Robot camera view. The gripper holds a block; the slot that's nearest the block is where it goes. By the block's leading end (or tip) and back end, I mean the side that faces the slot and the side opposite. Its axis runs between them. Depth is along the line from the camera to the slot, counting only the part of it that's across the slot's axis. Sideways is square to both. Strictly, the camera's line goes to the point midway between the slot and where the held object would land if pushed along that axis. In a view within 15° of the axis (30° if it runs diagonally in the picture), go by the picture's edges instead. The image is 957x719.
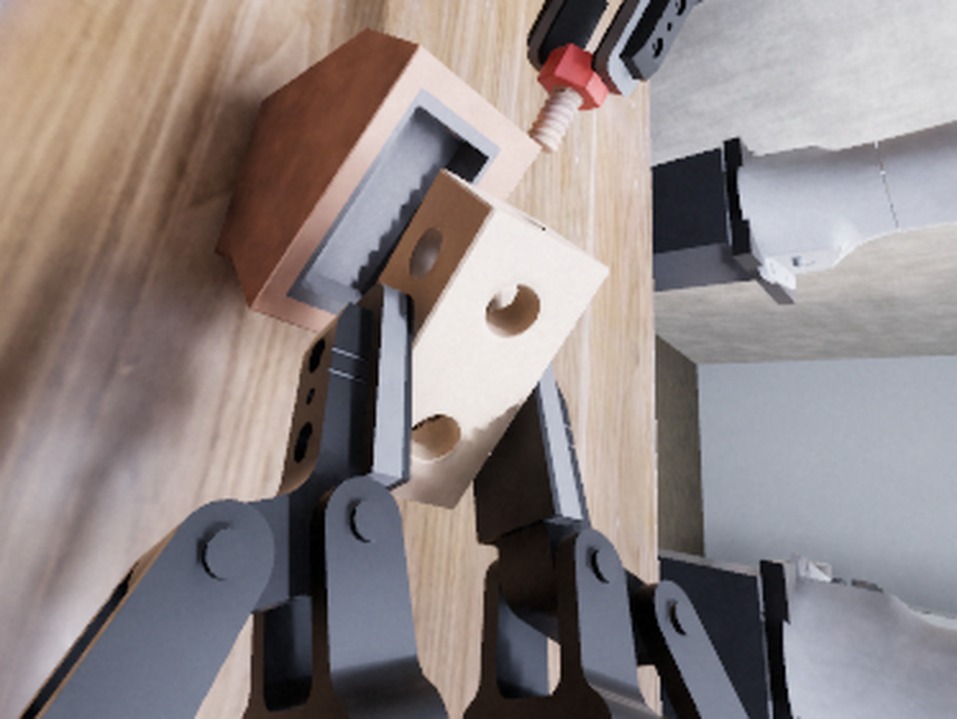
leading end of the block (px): (427, 306)
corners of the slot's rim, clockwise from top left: (418, 104), (489, 157), (379, 318), (298, 286)
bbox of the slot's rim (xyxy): [298, 104, 489, 318]
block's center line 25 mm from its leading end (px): (463, 363)
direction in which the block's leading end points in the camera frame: [-0.29, -0.35, 0.89]
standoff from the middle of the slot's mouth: 0.0391 m
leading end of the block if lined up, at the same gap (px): (459, 282)
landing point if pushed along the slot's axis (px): (371, 238)
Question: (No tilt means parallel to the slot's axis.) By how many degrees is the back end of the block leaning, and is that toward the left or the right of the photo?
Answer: 3.6°, toward the left.
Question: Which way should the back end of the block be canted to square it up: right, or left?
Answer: It should be canted right.
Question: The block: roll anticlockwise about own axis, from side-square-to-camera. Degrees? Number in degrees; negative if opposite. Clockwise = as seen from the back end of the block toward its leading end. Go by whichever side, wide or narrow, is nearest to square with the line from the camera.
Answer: 31.0
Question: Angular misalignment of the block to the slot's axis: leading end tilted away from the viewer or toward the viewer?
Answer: away
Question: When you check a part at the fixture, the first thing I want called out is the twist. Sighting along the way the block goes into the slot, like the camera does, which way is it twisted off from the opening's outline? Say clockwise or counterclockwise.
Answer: counterclockwise
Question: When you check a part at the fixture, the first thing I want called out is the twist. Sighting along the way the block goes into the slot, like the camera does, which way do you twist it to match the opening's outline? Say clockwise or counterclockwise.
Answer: clockwise
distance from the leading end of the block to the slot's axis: 0.0096 m
